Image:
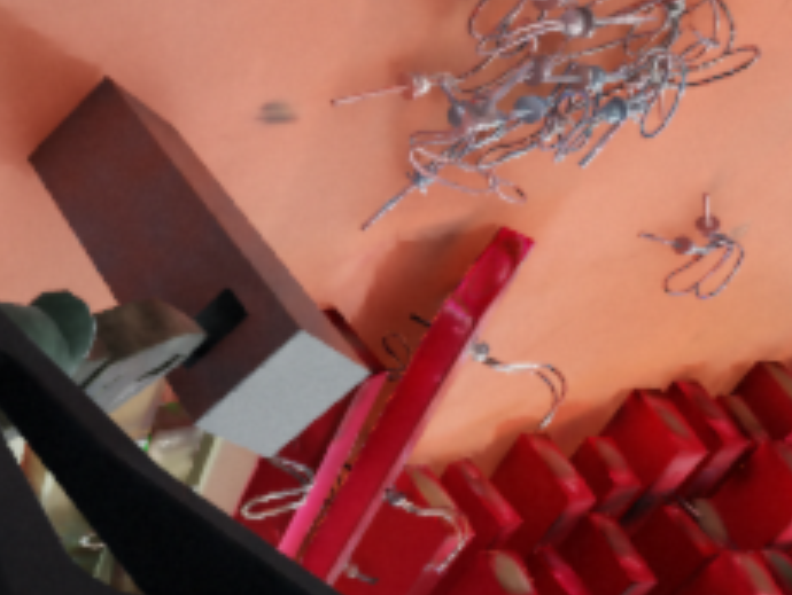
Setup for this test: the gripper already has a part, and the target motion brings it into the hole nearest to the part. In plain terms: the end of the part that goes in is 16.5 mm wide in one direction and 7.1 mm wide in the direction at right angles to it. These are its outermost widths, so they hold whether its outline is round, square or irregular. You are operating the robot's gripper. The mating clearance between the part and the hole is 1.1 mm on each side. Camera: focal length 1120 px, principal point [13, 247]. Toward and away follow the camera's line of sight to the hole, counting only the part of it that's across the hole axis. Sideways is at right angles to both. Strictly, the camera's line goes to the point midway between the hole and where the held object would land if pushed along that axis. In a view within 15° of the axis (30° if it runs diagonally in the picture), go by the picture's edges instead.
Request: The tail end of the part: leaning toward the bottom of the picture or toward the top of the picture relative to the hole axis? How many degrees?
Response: Down, 17 degrees

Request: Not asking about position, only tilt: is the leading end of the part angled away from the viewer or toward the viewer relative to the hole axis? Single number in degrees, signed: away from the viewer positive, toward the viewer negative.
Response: +17

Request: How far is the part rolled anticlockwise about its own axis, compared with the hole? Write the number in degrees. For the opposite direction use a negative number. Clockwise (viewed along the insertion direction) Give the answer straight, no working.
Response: -1

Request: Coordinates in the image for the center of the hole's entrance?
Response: [207, 328]

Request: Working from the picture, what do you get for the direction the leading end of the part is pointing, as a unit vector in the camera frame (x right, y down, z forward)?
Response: [0.55, -0.05, 0.83]

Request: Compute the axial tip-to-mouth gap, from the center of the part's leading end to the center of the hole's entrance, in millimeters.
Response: 3.9 mm

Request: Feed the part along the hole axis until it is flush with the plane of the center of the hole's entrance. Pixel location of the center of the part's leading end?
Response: [199, 345]

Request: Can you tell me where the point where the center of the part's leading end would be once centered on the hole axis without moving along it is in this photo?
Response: [198, 323]

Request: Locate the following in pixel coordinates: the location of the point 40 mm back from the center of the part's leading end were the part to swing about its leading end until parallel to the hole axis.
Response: [78, 282]
